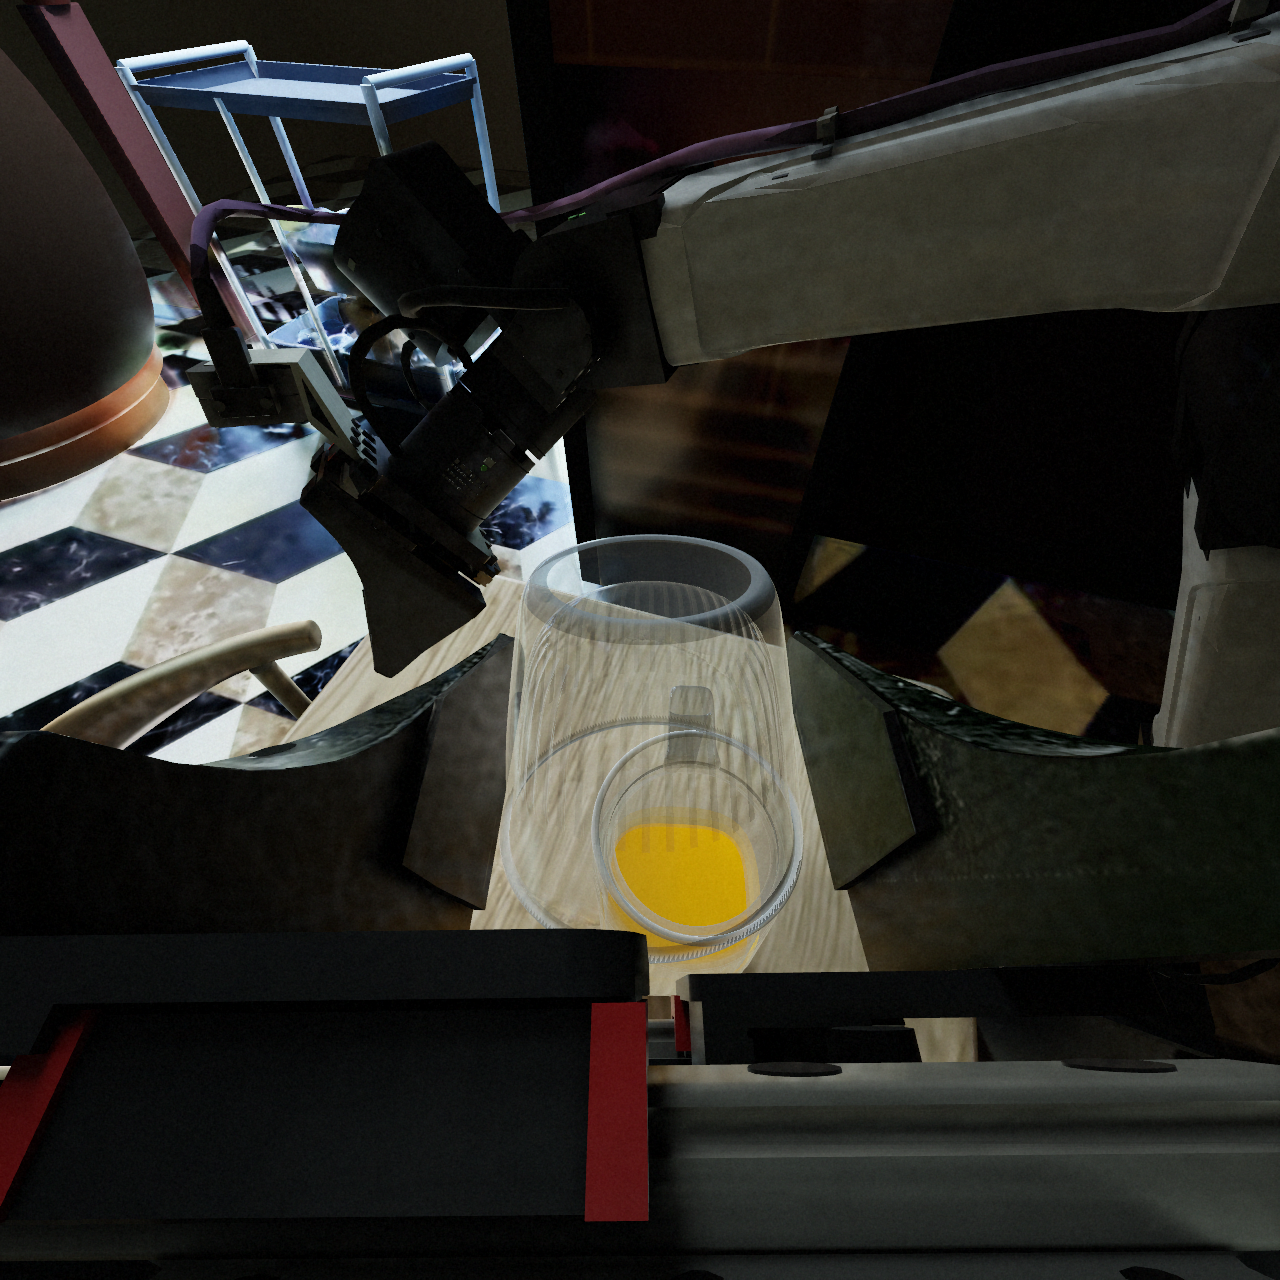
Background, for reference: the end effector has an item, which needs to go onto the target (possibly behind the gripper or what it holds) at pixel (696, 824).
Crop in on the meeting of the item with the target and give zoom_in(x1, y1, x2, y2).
zoom_in(410, 550, 1050, 1190)
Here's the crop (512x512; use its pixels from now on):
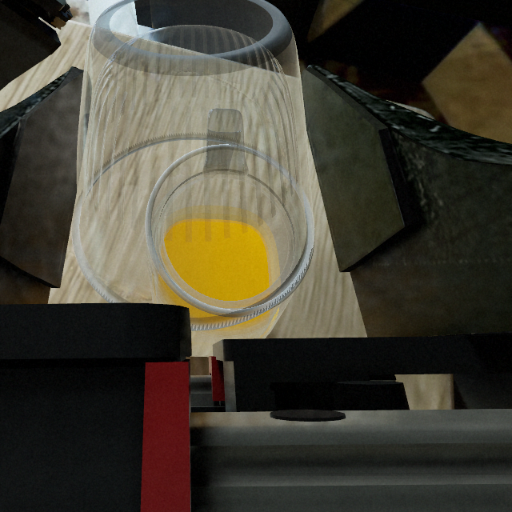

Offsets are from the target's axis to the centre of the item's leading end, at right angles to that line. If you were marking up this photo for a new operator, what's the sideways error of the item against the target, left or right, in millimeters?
Left, 15.4 mm

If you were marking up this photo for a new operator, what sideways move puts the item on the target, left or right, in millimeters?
Right, 15.4 mm

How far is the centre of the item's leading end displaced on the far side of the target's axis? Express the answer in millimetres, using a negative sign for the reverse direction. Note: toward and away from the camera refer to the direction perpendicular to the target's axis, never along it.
-10.3

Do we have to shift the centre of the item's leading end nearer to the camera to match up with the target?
no

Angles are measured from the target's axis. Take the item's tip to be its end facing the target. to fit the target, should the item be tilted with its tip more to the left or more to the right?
left

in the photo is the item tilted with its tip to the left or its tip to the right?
right

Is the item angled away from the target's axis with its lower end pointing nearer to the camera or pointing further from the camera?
nearer

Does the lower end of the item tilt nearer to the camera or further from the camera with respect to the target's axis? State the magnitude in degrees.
23 degrees nearer
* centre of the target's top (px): (229, 219)
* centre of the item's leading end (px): (192, 211)
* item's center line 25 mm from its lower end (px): (192, 160)
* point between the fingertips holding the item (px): (192, 64)
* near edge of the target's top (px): (215, 315)
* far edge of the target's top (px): (240, 144)
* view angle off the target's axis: 18 degrees
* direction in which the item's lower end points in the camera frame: [0.02, 0.87, 0.50]
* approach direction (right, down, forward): [0.00, 0.60, 0.80]
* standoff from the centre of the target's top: 32.4 mm
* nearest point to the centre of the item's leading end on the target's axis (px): (236, 193)
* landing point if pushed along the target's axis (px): (191, 235)
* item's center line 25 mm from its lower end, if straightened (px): (193, 186)
